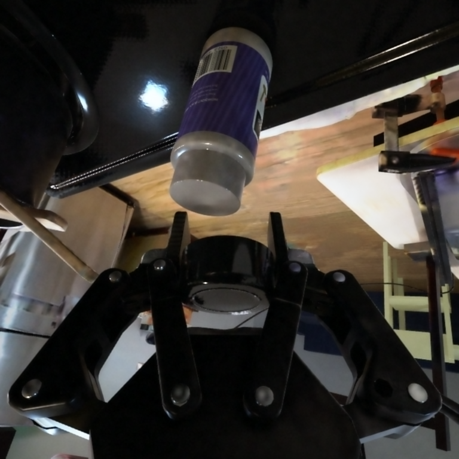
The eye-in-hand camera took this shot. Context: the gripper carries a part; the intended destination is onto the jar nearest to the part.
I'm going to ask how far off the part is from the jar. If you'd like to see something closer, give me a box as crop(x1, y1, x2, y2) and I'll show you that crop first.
crop(130, 140, 400, 410)
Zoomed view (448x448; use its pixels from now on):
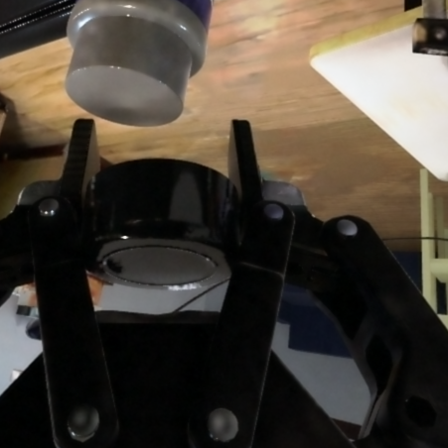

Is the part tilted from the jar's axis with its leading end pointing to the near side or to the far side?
far side

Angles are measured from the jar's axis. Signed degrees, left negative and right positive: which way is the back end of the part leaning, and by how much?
+6.6°

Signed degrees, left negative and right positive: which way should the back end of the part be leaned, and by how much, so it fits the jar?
-6.6°

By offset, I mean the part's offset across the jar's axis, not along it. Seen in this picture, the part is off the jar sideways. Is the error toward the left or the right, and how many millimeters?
Toward the right, 17.7 mm

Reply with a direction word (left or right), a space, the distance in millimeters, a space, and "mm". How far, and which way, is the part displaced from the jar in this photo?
right 17.7 mm
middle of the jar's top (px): (123, 100)
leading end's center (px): (162, 196)
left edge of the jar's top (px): (63, 87)
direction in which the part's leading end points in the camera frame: [0.03, -0.84, 0.54]
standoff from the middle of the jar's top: 0.0298 m
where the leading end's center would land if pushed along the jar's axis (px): (178, 108)
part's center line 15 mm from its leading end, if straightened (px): (152, 246)
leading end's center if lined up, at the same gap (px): (103, 186)
